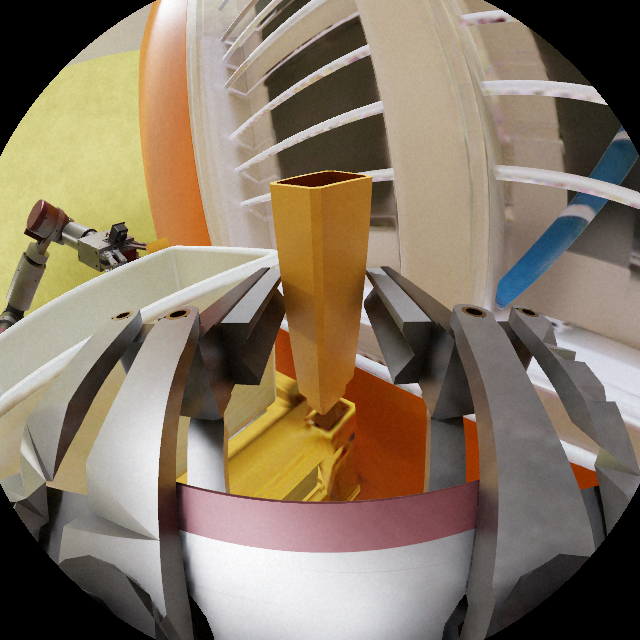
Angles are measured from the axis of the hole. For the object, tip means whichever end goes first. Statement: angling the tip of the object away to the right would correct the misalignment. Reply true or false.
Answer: true
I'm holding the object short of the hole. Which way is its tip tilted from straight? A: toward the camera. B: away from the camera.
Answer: B
